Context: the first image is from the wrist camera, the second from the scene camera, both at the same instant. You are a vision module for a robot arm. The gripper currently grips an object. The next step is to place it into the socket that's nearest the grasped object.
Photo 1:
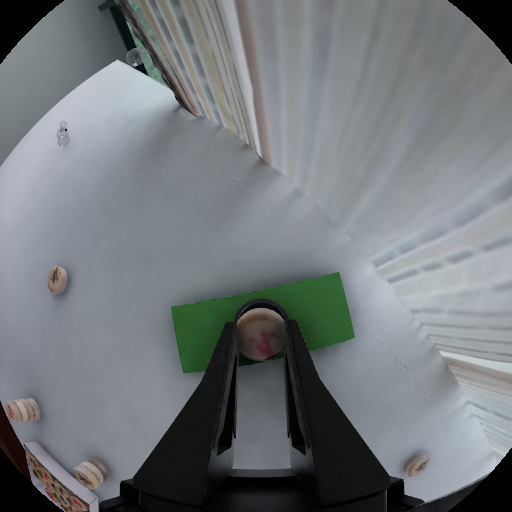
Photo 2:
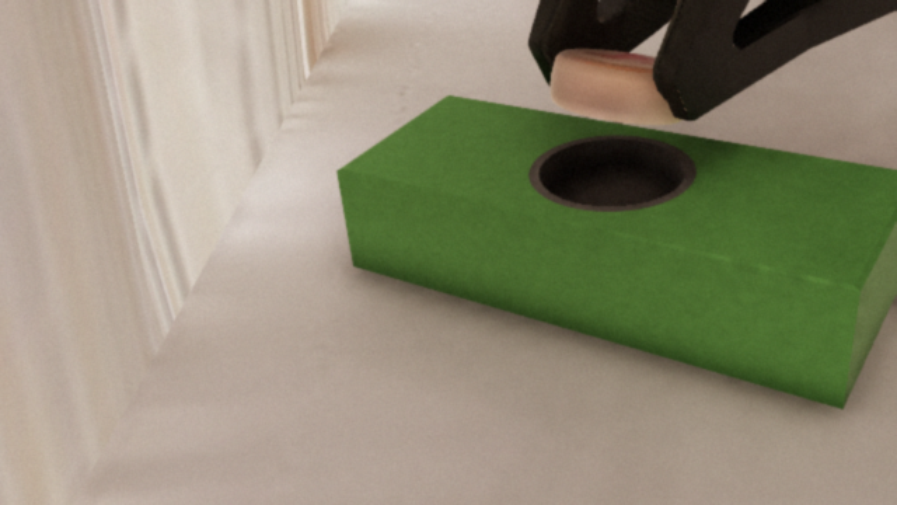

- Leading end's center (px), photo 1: (261, 331)
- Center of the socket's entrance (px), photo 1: (261, 326)
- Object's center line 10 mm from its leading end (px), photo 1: (261, 338)
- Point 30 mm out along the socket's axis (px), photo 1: (260, 329)
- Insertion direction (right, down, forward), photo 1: [0.04, 0.27, 0.96]
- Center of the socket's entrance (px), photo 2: (611, 170)
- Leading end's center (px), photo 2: (616, 111)
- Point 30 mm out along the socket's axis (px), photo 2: (609, 22)
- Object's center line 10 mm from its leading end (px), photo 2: (625, 59)
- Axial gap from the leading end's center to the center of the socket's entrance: 12 mm
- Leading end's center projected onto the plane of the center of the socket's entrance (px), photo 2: (617, 167)
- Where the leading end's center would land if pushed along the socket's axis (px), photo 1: (261, 329)
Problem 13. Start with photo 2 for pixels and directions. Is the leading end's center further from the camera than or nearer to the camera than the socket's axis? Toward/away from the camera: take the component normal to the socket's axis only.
Further
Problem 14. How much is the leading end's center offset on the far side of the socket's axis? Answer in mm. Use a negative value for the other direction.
+1
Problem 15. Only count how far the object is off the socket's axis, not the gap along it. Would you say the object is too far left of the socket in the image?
No
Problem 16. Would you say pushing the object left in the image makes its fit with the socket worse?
No
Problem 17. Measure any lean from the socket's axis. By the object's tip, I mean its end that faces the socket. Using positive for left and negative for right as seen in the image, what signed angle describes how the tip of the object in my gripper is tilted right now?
10°
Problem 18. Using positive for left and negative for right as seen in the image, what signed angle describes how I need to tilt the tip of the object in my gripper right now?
-10°
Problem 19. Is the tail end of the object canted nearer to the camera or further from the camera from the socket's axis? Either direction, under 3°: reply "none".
Further
